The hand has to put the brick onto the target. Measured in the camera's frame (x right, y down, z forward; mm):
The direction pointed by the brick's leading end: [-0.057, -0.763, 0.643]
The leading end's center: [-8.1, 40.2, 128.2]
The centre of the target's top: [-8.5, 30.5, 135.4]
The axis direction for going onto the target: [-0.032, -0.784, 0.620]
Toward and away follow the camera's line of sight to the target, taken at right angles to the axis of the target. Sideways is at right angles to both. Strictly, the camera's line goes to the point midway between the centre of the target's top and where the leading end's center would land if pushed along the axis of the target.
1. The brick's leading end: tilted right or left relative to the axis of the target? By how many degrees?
left, 1.4°
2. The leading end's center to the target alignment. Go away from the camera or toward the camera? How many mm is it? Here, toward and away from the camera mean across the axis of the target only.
toward, 0.3 mm
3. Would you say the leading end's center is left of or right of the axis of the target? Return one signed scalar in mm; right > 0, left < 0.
0.0
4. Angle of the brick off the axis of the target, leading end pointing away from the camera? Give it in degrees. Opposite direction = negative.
1.9
